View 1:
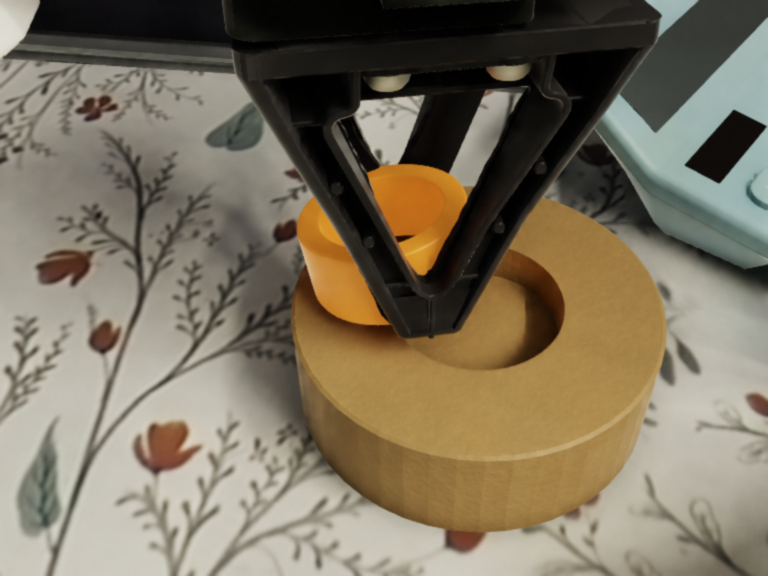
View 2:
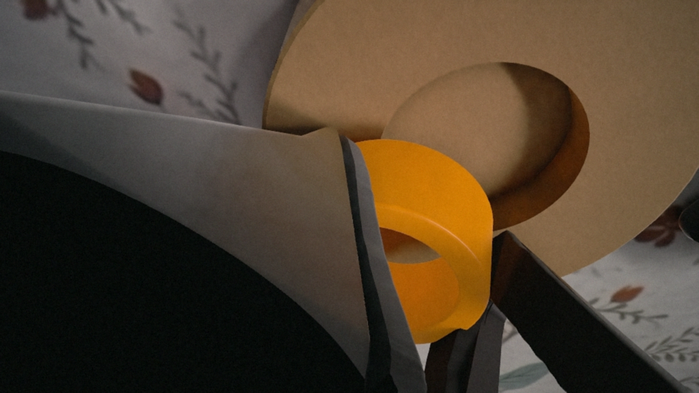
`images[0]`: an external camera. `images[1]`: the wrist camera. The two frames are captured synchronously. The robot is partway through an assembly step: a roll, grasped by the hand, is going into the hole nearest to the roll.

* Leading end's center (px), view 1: x=394, y=271
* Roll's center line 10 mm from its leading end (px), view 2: x=385, y=252
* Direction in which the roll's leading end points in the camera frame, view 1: [0.19, 0.77, 0.60]
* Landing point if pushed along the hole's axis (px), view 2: x=394, y=199
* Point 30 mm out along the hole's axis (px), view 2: x=515, y=275

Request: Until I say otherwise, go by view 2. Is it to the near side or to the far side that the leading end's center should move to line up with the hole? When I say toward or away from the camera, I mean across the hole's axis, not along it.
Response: Near side

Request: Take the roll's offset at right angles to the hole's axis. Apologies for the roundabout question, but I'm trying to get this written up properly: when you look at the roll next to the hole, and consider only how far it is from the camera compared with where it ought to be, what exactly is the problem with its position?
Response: It's too far from the camera
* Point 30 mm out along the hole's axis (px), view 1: x=484, y=203
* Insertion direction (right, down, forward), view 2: [0.03, -0.64, 0.77]
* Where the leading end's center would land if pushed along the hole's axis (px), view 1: x=395, y=287
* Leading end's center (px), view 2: x=395, y=216
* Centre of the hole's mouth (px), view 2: x=480, y=159
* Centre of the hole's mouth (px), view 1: x=476, y=302

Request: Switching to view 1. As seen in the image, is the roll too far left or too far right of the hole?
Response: Too far left

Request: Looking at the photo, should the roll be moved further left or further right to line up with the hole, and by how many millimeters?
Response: Further right, 19 mm

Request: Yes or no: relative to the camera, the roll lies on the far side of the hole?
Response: Yes

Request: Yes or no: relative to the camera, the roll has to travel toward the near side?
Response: Yes
